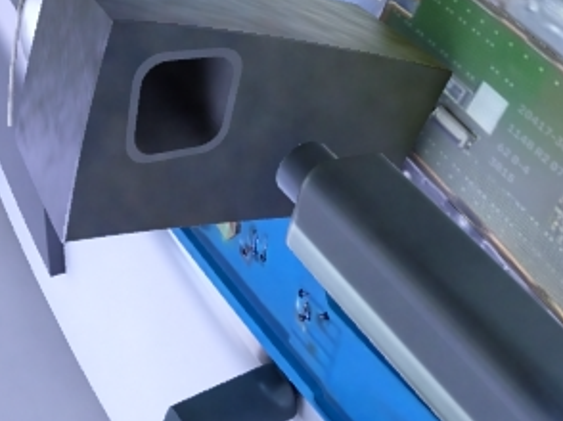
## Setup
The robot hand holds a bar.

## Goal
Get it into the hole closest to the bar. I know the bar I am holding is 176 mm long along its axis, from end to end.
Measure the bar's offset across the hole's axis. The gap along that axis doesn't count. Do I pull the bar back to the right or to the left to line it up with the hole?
left

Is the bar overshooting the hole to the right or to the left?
right

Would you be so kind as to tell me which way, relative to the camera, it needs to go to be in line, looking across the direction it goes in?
Toward the camera

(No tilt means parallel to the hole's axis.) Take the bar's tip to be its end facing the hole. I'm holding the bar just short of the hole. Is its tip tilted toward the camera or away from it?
Toward the camera.

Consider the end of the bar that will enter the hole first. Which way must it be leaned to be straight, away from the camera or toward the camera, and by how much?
Away from the camera, 2°

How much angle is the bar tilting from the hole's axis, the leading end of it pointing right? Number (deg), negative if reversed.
0
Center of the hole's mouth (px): (183, 105)
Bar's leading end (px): (301, 165)
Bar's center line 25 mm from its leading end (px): (397, 264)
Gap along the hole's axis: 26.3 mm
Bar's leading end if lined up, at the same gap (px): (251, 184)
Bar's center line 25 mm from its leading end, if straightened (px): (395, 263)
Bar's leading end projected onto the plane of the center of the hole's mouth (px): (228, 91)
